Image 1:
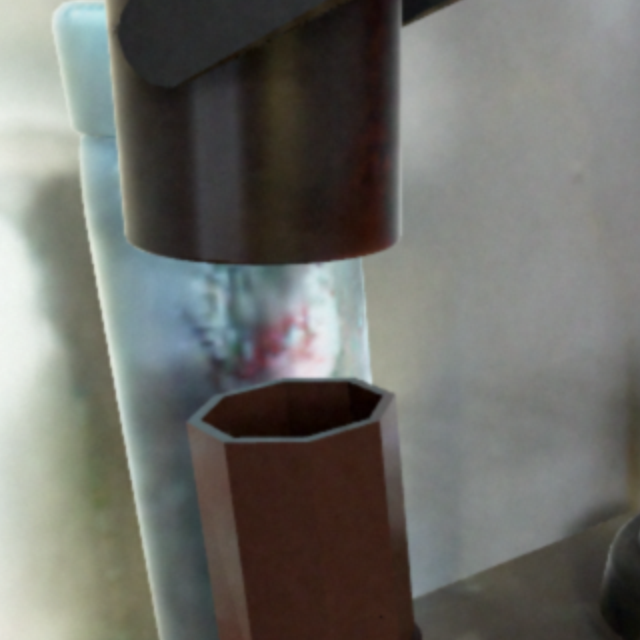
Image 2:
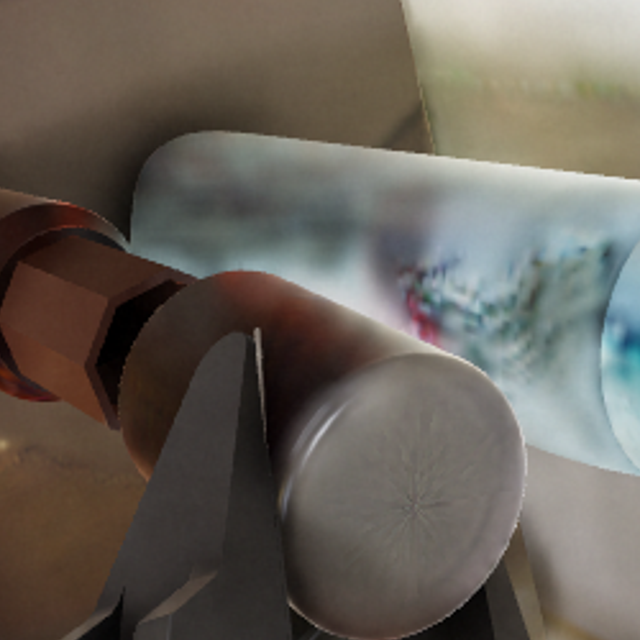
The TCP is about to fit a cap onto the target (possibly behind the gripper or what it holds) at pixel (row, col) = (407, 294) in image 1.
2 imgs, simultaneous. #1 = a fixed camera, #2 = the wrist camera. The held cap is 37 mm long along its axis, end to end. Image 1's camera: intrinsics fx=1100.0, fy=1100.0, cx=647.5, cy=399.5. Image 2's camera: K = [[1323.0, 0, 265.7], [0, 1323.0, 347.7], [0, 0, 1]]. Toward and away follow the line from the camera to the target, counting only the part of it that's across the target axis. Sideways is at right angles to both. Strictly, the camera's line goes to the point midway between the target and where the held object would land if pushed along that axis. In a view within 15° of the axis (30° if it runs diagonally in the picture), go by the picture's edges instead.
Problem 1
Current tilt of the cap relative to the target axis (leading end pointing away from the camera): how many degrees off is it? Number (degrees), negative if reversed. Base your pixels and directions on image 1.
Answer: 2
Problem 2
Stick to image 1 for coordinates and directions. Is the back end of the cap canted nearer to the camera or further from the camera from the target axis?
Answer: nearer
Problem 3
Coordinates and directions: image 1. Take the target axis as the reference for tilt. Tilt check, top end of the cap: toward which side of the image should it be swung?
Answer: Left
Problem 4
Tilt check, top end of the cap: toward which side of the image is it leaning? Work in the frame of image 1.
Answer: Right
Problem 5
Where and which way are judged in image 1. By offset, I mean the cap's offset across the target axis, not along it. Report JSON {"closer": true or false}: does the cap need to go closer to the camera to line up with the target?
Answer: {"closer": false}
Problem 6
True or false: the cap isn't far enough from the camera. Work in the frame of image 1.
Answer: True
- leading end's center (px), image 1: (268, 236)
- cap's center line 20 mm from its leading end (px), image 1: (258, 49)
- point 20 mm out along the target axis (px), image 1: (275, 242)
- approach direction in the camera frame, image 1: [0.00, 0.94, 0.34]
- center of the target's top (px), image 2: (169, 357)
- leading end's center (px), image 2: (231, 390)
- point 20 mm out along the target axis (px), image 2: (244, 392)
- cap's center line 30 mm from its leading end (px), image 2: (369, 476)
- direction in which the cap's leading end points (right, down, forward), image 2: [-0.47, -0.26, 0.84]
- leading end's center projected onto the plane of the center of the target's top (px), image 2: (153, 353)
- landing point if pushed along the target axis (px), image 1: (289, 414)
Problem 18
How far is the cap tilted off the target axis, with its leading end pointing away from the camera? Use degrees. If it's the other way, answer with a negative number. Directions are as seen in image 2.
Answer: 0
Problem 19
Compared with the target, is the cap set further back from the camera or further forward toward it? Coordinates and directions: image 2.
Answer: Further forward
